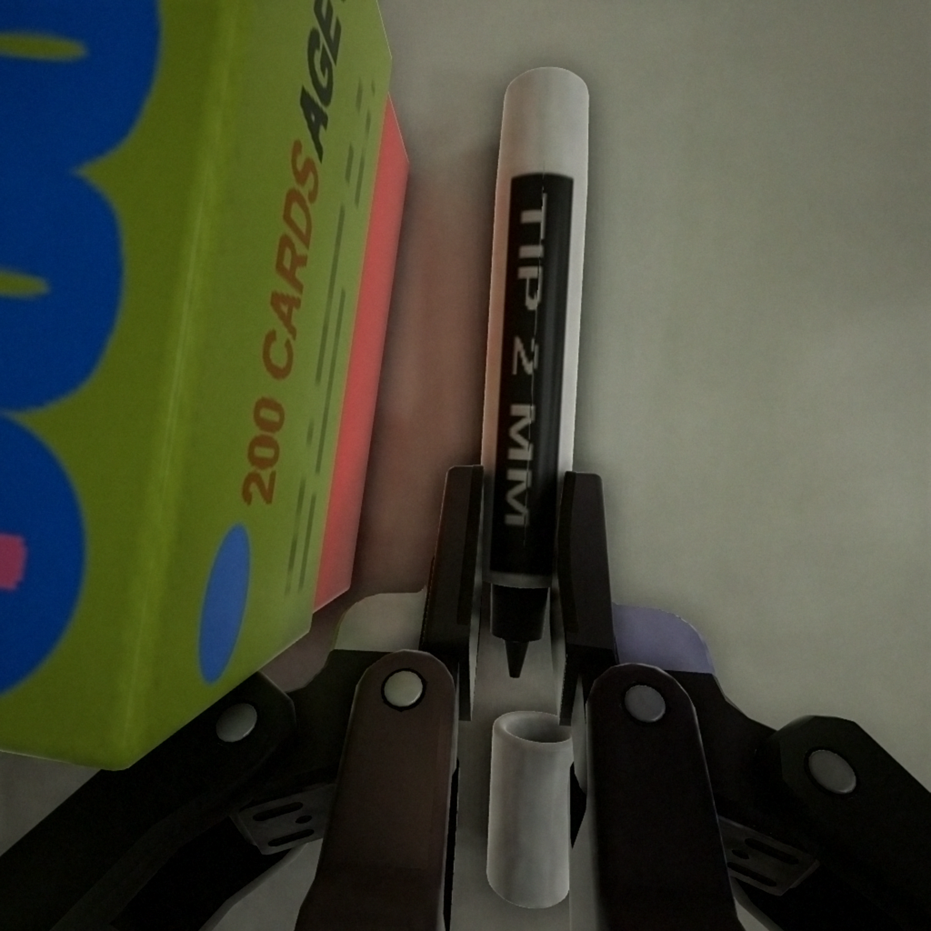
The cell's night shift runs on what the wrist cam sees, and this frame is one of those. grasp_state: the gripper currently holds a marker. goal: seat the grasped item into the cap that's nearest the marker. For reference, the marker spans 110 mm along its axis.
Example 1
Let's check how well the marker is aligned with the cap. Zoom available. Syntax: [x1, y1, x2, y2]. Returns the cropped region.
[380, 520, 690, 830]
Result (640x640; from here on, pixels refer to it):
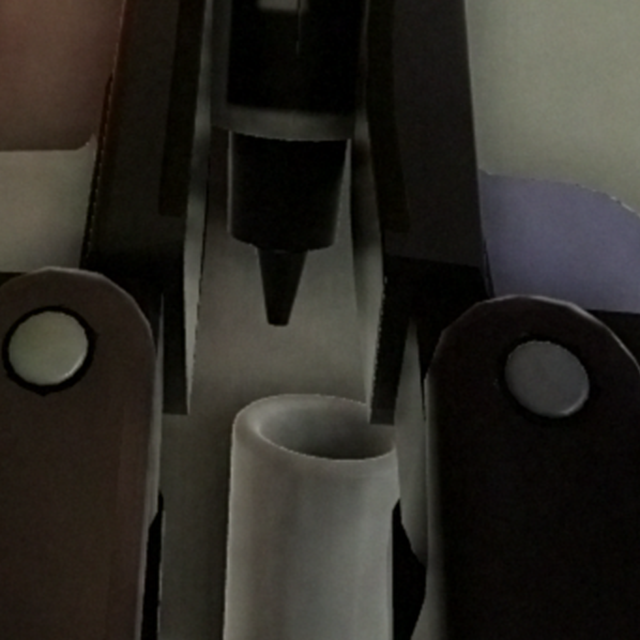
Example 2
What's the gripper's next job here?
Tilt the marker's tail end 2° away from the viewer, pivoting on its leading end. Shift the marker 4.9 mm to the right and 1.4 mm toward the viewer. Then push it straight in.
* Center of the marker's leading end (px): (278, 322)
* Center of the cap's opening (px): (326, 426)
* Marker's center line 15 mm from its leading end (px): (287, 157)
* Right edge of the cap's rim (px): (396, 435)
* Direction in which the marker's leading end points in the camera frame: [-0.05, 1.00, 0.00]
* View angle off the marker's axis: 71°
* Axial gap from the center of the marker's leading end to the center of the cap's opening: 8.2 mm
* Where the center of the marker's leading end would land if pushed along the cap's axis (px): (271, 413)
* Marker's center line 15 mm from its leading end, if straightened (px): (289, 156)
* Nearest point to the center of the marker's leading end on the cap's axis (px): (332, 333)
